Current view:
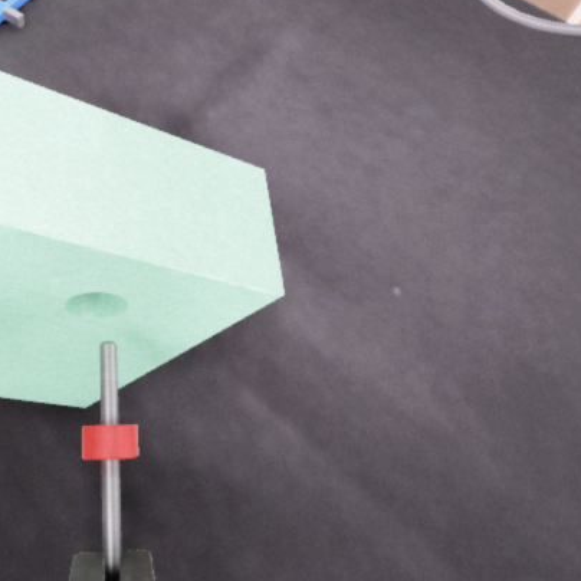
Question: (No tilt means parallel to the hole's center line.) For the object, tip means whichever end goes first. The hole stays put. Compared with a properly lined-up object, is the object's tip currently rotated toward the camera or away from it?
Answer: The tip is rotated 14° toward the camera.
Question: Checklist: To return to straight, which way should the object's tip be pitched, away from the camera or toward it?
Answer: The tip should be pitched 14° away from the camera.
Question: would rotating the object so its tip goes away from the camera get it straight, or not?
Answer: yes
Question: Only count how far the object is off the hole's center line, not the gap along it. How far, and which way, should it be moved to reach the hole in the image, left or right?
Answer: 3.0 mm left
